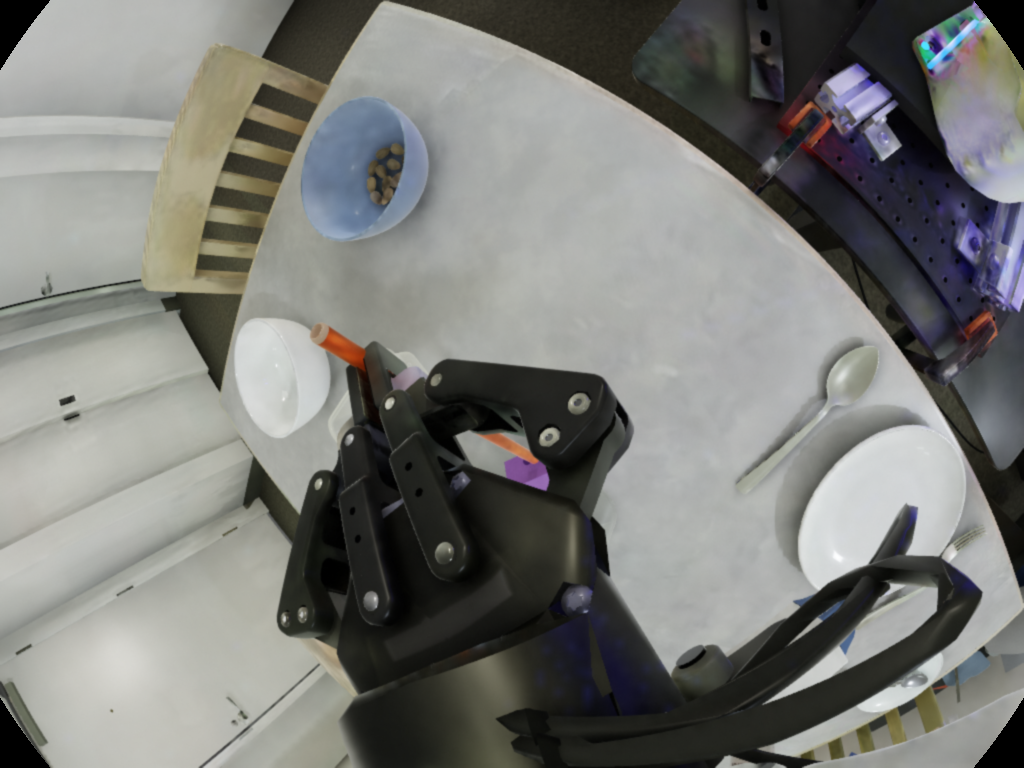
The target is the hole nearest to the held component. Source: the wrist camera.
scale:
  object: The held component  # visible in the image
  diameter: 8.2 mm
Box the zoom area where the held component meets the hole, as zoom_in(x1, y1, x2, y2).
zoom_in(480, 410, 580, 510)
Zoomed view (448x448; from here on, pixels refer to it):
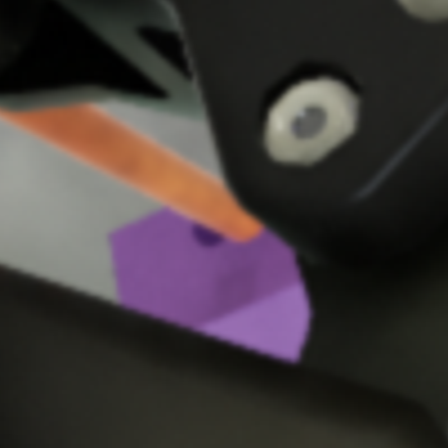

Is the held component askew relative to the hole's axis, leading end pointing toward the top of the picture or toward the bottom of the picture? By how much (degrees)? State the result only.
0.7 degrees up

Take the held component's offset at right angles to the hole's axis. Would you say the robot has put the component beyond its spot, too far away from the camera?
No

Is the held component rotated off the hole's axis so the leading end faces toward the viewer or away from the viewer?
away

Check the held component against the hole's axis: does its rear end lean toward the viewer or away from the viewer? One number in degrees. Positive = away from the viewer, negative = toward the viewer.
-16.2

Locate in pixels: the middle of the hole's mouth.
(212, 224)

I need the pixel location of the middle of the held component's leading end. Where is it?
(243, 219)

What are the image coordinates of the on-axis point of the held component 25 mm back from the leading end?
(193, 192)

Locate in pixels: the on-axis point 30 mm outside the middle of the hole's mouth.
(119, 171)

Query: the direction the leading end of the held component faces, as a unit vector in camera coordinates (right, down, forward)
[0.39, 0.35, 0.85]

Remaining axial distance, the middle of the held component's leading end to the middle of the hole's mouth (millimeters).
10.6 mm

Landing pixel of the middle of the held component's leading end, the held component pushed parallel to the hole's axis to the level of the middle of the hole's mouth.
(274, 238)

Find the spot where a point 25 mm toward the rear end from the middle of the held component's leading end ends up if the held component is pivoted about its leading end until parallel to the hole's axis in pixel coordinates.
(164, 173)

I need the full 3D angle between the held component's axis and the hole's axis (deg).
16.3
